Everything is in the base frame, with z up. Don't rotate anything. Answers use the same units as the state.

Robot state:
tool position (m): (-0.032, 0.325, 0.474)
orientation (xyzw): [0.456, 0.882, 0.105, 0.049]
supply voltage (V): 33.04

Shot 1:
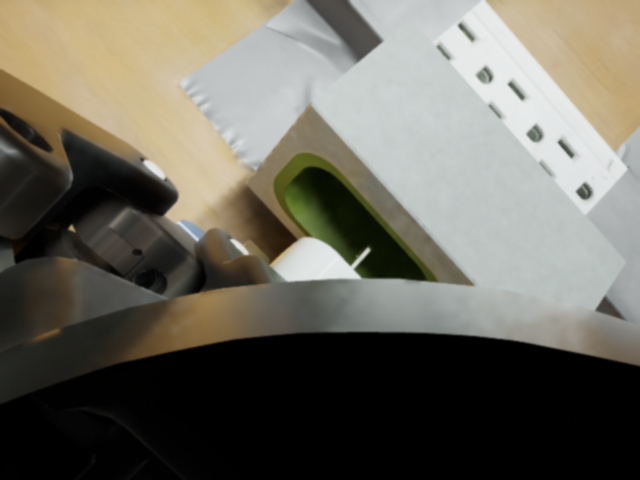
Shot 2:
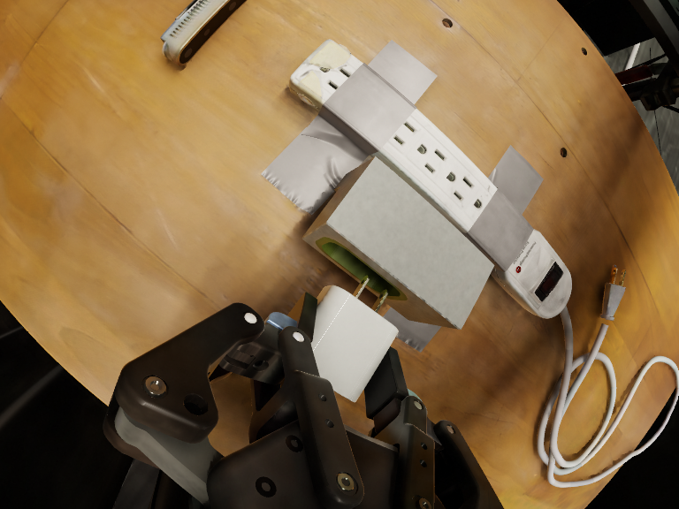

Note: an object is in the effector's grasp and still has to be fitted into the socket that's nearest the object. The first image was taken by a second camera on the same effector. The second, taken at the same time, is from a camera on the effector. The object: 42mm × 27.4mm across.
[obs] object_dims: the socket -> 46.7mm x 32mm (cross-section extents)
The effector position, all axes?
(-0.032, 0.325, 0.474)
